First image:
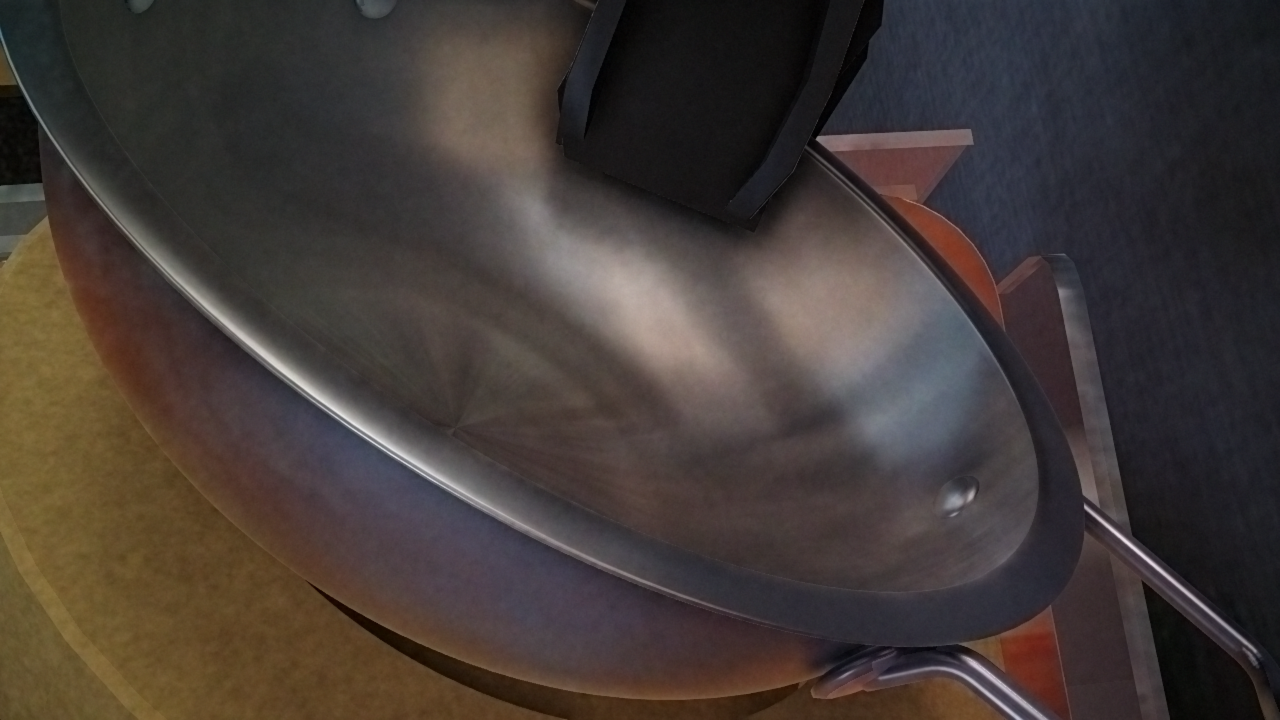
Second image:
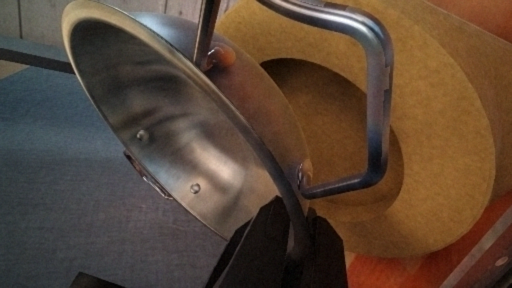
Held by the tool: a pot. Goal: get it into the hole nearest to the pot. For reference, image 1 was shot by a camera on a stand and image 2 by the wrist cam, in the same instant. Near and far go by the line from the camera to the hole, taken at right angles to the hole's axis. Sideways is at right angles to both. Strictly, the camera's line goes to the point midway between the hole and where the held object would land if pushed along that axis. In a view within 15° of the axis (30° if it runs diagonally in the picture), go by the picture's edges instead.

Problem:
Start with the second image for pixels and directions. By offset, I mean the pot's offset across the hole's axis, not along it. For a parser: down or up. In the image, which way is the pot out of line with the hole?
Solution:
up
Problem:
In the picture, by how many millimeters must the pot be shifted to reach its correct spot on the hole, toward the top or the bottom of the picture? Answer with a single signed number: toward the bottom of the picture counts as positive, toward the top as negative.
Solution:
+29.5 mm
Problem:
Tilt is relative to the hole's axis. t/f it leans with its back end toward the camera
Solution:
false
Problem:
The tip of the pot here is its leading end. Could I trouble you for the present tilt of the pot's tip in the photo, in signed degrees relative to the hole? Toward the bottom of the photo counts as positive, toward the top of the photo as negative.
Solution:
-4°
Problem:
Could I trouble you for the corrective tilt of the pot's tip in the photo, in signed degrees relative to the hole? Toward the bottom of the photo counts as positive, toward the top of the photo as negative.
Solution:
+4°
